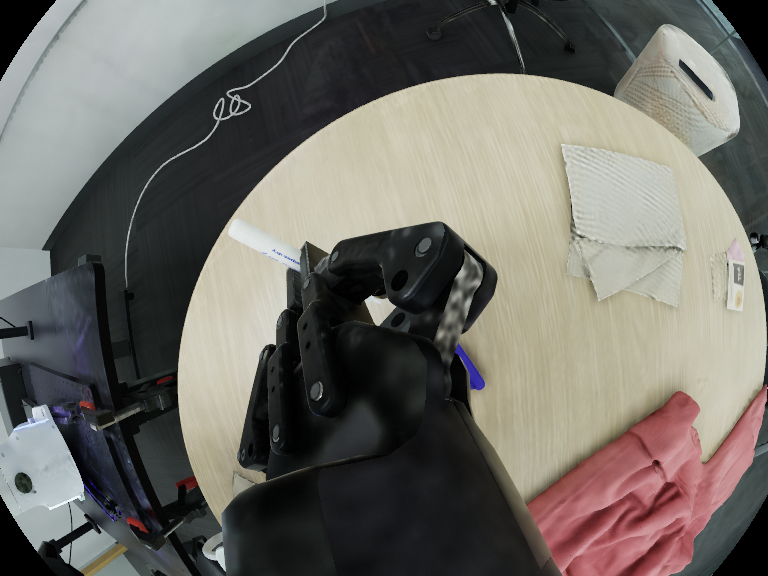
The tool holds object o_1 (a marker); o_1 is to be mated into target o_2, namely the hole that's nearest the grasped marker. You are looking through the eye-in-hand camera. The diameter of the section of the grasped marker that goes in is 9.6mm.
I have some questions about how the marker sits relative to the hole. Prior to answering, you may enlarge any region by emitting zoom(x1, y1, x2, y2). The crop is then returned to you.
zoom(340, 240, 440, 340)
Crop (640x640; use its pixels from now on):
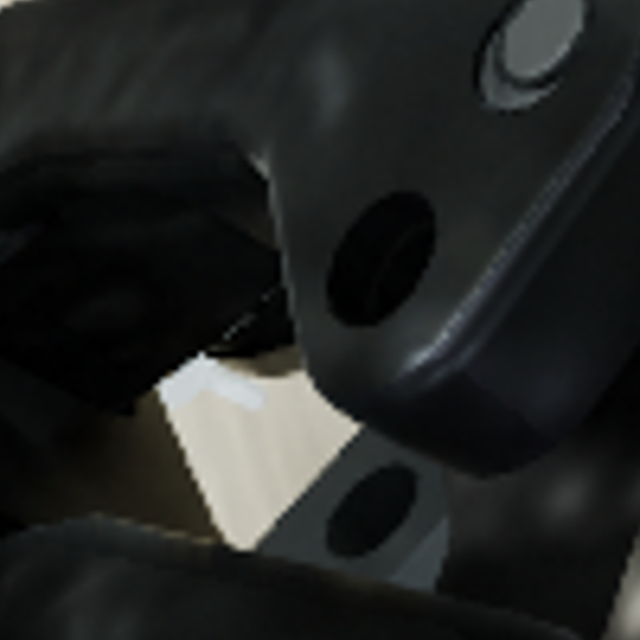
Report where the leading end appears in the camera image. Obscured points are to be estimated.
[263, 401]
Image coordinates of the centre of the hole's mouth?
[371, 511]
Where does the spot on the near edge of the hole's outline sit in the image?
[394, 533]
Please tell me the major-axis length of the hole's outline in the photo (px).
119
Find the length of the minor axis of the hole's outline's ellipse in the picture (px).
62
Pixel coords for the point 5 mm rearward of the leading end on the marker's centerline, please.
[226, 383]
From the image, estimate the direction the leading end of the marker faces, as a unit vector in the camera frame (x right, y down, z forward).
[0.72, 0.39, 0.58]
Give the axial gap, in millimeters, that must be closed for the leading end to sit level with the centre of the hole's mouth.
20.2 mm
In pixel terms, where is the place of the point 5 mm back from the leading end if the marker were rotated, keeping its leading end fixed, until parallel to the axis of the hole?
[230, 370]
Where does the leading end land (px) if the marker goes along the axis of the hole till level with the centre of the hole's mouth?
[388, 520]
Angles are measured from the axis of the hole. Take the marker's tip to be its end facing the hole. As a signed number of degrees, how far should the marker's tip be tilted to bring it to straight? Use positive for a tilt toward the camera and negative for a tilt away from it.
+10°
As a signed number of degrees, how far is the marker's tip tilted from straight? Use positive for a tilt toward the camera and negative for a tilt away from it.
-10°
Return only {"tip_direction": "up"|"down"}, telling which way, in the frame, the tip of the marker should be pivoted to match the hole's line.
{"tip_direction": "down"}
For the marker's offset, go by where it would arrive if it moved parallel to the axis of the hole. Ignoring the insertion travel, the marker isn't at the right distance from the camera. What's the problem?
It's too close to the camera.
